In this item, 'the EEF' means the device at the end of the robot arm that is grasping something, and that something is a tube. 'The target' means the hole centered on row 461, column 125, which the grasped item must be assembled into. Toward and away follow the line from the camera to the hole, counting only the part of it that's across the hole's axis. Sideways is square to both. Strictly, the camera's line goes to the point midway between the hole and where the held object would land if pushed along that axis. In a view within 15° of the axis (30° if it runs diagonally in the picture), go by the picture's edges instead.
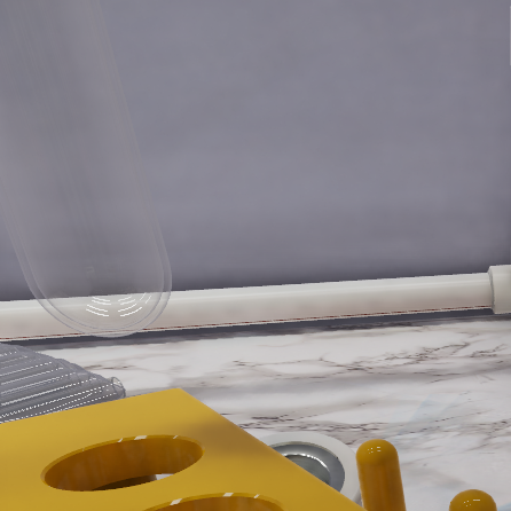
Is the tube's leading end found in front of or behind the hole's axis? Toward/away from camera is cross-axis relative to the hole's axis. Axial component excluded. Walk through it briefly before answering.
Bottom at (119, 333), hole at (125, 461)
Gap along the axis ≈ 16.6 mm
Pushed straight in, it lands at (149, 433)
Its miss has a component of 23.5 px away from the viewer
Scale that way ≈ 2.0 px/mm
Offset = 23.5 / 2.0 = 11.8 mm
Answer: Behind
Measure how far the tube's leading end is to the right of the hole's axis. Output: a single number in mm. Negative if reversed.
+4.4
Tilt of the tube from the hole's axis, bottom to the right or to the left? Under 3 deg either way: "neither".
neither
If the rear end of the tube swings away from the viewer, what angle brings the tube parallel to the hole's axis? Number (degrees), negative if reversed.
+5
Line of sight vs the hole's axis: 71 deg
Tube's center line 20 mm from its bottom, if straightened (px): (79, 195)
